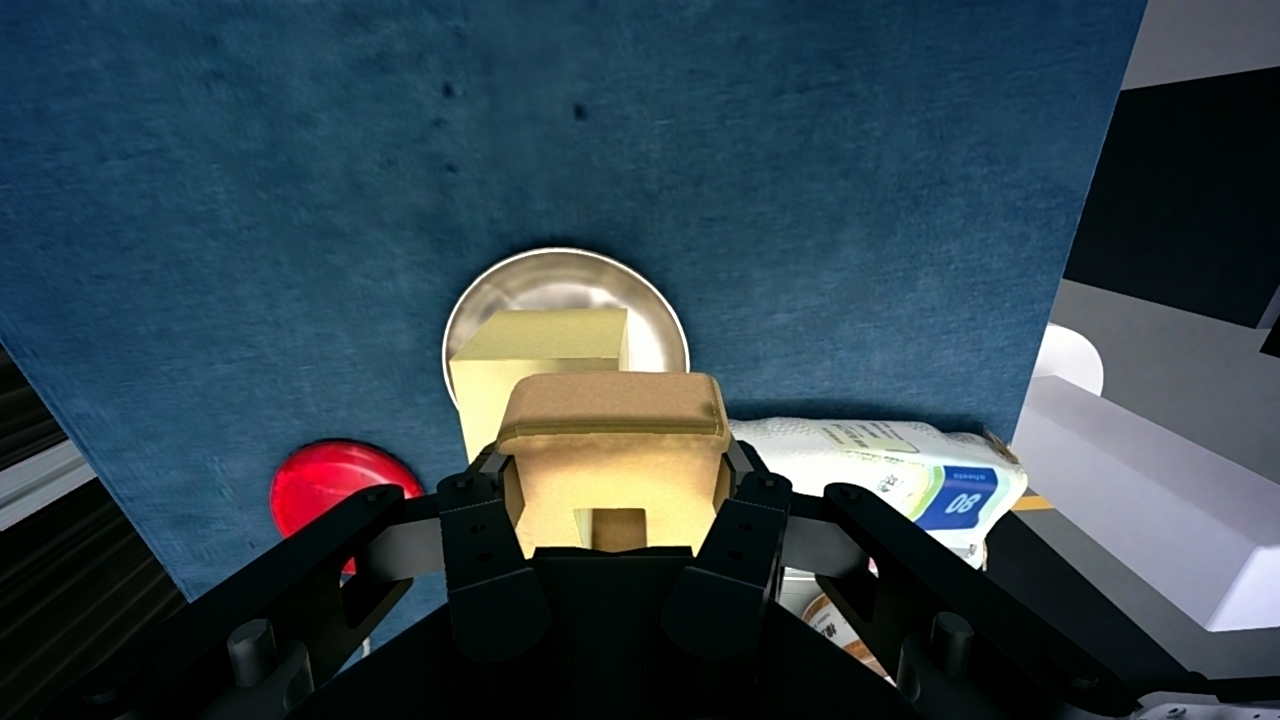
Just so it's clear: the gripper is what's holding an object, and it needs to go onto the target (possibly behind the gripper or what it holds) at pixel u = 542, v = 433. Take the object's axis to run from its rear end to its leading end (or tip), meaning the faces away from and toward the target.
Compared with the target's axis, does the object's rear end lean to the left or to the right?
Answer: right
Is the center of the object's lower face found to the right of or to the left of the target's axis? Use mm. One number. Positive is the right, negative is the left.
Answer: 34
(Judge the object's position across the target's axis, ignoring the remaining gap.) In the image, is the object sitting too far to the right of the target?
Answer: Yes
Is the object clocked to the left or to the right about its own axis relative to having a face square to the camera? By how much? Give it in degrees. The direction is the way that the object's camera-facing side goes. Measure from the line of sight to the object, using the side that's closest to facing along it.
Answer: left, 2°
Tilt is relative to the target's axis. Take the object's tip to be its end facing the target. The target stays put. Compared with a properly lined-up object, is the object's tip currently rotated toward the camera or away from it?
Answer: The tip is rotated 13° toward the camera.
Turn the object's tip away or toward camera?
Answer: away
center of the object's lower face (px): (616, 471)
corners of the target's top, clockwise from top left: (448, 360), (622, 361), (623, 495), (472, 495)
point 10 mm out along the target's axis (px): (538, 446)
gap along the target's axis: 20 mm
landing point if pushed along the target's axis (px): (618, 443)
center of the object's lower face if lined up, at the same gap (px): (533, 460)
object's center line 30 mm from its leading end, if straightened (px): (614, 527)
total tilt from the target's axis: 13°
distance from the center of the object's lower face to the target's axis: 34 mm
